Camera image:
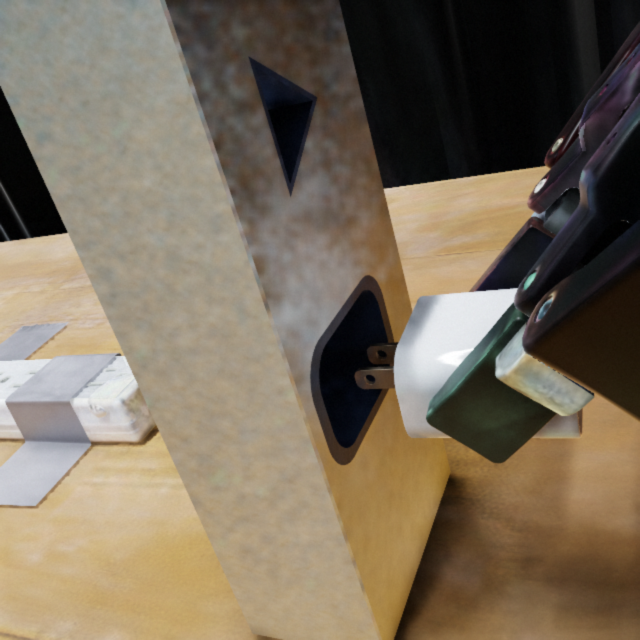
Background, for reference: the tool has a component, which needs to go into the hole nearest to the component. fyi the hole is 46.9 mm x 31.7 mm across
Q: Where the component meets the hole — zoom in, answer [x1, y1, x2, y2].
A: [220, 240, 510, 530]
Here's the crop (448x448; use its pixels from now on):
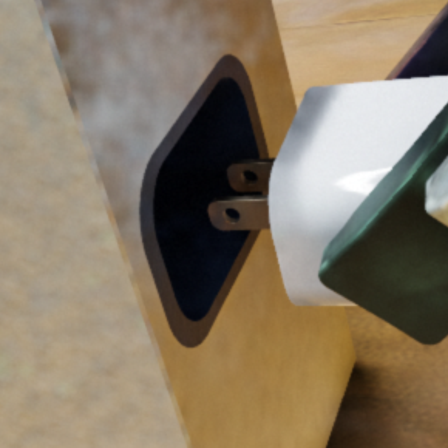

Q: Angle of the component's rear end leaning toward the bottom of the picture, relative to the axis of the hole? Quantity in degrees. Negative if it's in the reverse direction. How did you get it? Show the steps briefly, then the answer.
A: Leading end at (219, 195)
20 mm back along its center line: (326, 190)
If it were straight, that would be at (324, 193)
The difference has a component of 3.4 px toward the top of the picture
At about 5.72 px/mm, that's 3.4 / 5.72 = 0.6 mm
Its rear end leans asin(0.6 / 20) = 2° that way, so its leading end points toward the bottom of the picture
So: -2

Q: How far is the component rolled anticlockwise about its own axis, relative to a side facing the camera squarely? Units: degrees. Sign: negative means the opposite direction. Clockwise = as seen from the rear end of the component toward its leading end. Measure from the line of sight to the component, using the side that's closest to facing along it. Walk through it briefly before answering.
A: Across its leading end, its midline runs from (216, 181) to (223, 208)
Square to the camera, that would run from (218, 178) to (220, 211)
So it's rolled about 32° anticlockwise
So: 32

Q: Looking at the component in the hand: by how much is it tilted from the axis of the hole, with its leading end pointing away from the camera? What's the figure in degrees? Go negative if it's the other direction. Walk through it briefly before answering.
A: Leading end at (219, 195)
20 mm back along its center line: (326, 190)
If it were straight, that would be at (324, 193)
The difference has a component of 2.2 px further from the camera
At about 1.8 px/mm, that's 2.2 / 1.8 = 1.2 mm
Its rear end leans asin(1.2 / 20) = 3° that way, so its leading end points nearer to the camera
So: -3

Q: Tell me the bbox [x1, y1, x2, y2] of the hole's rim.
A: [154, 77, 262, 321]

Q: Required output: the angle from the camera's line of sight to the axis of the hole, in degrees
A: 66

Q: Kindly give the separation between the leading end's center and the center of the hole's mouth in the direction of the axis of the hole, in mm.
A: 1.0

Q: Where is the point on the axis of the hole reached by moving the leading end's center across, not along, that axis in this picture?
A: (219, 193)

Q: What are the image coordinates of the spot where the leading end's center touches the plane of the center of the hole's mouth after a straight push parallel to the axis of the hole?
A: (214, 195)
